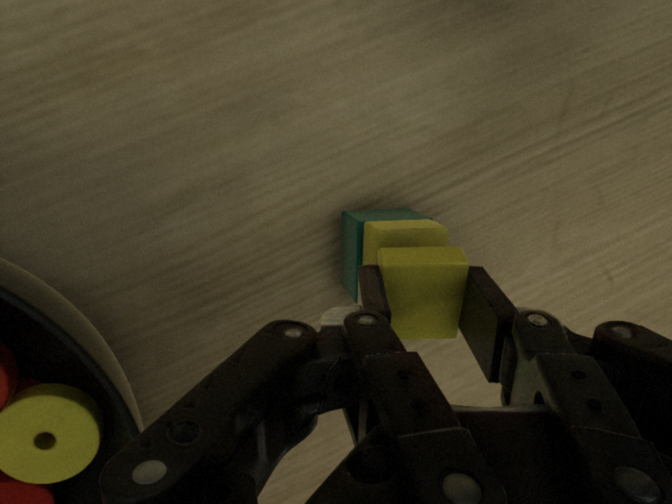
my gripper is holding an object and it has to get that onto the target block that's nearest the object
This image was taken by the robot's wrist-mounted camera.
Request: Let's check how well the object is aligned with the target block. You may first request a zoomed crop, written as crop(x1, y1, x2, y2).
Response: crop(300, 230, 480, 410)
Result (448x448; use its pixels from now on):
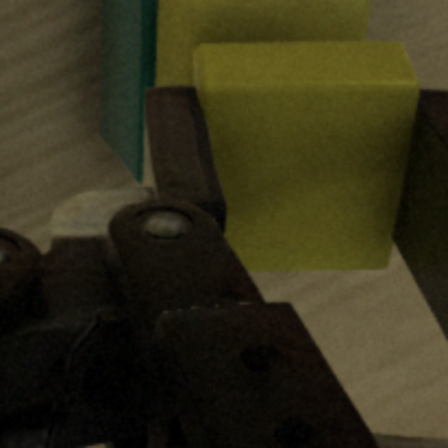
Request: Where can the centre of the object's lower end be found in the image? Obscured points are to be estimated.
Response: (288, 135)
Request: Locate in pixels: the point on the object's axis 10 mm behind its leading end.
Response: (300, 180)
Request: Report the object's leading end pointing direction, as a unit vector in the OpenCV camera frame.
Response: [-0.03, -0.55, 0.84]
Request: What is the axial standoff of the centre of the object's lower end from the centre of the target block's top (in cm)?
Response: 0.9
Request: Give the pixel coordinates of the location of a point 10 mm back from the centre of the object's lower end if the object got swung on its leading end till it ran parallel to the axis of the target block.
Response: (318, 159)
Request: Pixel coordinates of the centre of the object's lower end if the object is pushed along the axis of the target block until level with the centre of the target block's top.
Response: (263, 116)
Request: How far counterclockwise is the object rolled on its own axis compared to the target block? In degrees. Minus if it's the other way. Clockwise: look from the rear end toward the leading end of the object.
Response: 4
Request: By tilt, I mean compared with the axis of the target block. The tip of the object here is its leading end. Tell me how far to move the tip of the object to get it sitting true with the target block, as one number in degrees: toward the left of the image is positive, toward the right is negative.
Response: 13°
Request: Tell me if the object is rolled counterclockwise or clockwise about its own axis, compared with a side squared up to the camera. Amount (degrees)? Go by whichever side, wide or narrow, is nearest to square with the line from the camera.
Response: 17° clockwise
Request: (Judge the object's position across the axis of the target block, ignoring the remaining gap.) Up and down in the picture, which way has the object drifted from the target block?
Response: Down
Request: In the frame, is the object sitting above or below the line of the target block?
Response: Below
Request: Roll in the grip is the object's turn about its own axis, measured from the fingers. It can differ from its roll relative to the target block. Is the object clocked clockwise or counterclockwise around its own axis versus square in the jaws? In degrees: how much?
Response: 1° counterclockwise
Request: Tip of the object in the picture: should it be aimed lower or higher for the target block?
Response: lower
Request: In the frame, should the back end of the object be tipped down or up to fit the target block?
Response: up
